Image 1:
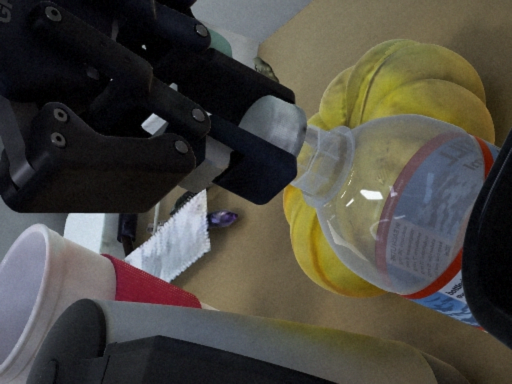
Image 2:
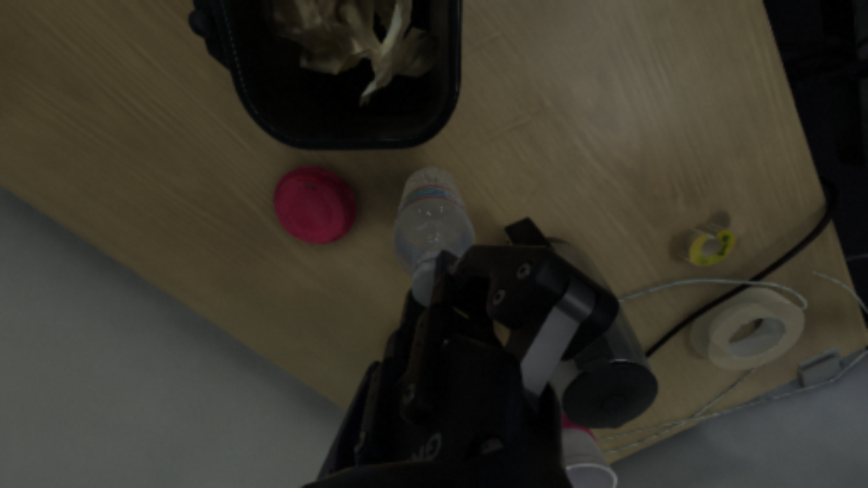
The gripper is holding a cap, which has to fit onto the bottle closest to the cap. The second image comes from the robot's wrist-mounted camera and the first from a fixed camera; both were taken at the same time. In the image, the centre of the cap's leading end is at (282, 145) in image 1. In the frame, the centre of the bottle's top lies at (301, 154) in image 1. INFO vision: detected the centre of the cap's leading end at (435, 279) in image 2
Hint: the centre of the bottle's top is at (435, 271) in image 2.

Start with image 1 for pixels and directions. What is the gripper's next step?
It's lined up and straight, so push it straight on.
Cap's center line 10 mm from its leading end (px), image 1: (258, 133)
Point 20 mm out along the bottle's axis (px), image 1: (253, 132)
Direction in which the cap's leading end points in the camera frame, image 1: [0.82, 0.37, 0.44]
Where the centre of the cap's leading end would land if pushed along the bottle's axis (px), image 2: (434, 272)
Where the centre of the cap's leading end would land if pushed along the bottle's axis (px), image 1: (301, 153)
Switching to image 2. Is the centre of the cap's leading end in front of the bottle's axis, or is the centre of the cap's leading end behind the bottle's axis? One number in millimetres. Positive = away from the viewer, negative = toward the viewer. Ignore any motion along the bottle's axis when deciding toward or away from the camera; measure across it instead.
0.7
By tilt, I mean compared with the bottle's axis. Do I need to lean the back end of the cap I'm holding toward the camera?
No.
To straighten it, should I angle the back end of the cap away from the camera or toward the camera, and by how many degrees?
Away from the camera, 2 degrees
